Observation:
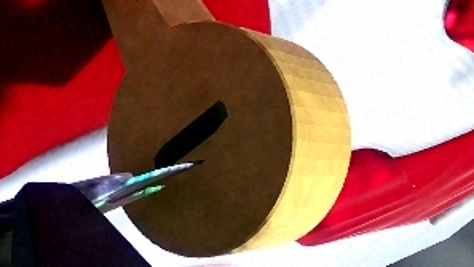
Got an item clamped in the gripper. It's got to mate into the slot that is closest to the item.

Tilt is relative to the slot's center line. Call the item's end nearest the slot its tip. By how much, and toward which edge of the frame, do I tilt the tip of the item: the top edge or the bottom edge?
11° toward the bottom edge

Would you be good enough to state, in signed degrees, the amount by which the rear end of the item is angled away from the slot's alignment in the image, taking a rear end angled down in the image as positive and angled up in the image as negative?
+11°

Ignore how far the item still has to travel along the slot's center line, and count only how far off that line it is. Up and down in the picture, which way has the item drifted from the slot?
Down

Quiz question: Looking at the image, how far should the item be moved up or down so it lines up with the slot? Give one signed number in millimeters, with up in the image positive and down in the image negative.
+8.0 mm

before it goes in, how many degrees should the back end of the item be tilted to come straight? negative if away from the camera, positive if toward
-5°

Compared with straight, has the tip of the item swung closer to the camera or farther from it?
farther

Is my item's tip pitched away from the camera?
Yes.
